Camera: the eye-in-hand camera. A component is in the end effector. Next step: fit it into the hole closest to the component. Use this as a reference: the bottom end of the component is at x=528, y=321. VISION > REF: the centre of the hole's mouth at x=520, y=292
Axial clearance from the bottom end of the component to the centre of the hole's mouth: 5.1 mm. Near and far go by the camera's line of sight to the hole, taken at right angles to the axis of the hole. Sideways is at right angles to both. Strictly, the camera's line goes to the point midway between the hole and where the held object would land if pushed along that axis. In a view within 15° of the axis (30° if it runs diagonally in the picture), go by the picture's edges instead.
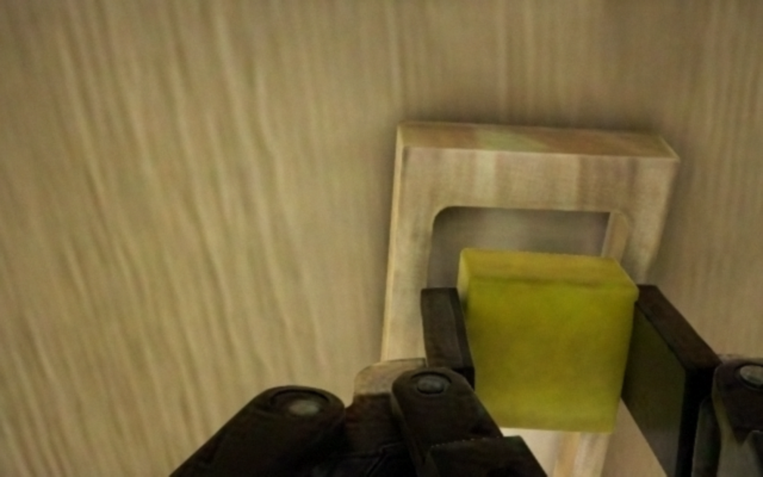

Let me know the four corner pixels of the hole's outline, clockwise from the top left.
x=435, y=205, x=633, y=213, x=596, y=369, x=416, y=364
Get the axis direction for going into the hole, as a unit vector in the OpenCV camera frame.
[-0.05, -0.49, 0.87]
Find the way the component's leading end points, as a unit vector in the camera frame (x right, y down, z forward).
[-0.01, -0.32, 0.95]
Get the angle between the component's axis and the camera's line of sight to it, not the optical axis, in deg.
26.1°
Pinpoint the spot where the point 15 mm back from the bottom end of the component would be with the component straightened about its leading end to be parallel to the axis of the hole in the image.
x=544, y=366
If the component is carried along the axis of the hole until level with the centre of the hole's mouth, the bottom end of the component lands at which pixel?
x=523, y=307
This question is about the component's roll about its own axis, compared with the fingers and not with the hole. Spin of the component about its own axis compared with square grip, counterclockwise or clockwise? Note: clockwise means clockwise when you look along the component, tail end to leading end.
clockwise
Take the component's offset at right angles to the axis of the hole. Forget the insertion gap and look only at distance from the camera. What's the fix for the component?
Move it toward the camera.
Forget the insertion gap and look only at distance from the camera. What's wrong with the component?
Too far from the camera.
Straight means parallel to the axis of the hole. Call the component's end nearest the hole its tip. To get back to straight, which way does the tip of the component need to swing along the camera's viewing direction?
Toward the camera
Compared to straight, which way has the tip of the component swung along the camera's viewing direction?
Away from the camera
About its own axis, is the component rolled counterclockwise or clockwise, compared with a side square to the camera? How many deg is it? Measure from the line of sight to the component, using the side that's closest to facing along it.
clockwise, 27.7°
